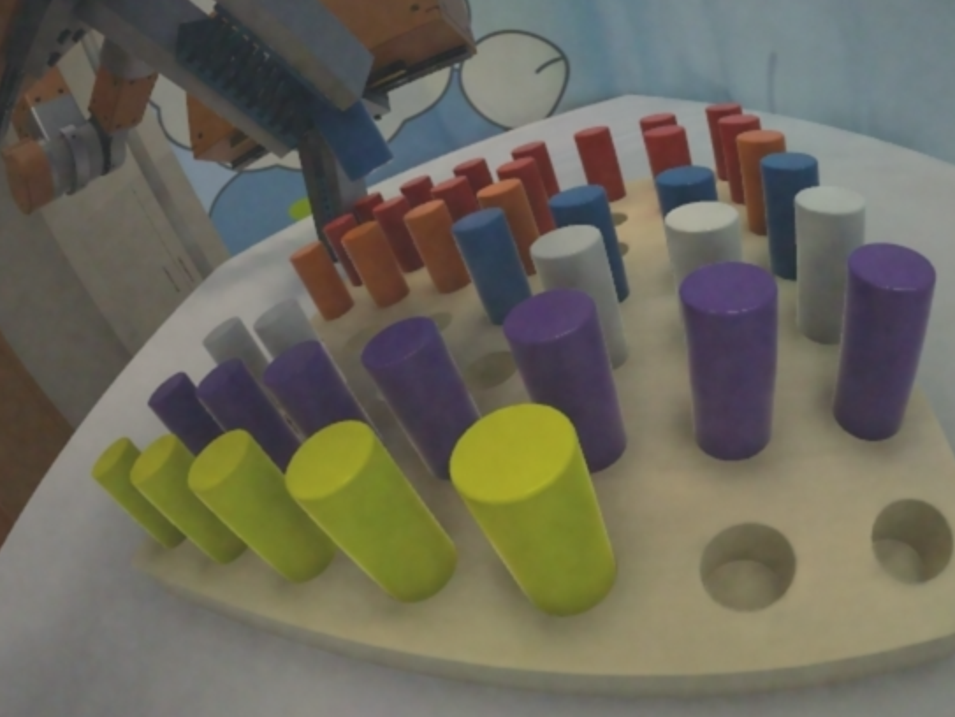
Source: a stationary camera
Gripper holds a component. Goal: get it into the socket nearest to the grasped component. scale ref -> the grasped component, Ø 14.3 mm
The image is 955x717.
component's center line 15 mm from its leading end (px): (347, 127)
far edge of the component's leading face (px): (374, 171)
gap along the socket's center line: 48.5 mm
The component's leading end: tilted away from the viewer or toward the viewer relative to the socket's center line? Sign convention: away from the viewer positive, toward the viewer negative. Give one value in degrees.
-8
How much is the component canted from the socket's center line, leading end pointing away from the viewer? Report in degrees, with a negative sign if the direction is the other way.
-8
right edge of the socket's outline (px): (451, 315)
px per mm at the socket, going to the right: 3.3
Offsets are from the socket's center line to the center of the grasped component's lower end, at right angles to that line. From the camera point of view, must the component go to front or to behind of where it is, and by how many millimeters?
To front, 6.6 mm
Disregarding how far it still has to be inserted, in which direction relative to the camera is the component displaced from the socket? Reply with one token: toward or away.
away
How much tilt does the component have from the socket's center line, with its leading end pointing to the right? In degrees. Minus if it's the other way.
6
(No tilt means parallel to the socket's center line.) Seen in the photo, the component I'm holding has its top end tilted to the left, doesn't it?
Yes
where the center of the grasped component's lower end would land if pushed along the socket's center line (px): (439, 311)
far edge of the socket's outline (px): (426, 316)
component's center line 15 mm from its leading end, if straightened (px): (351, 124)
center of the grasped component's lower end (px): (373, 171)
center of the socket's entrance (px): (430, 325)
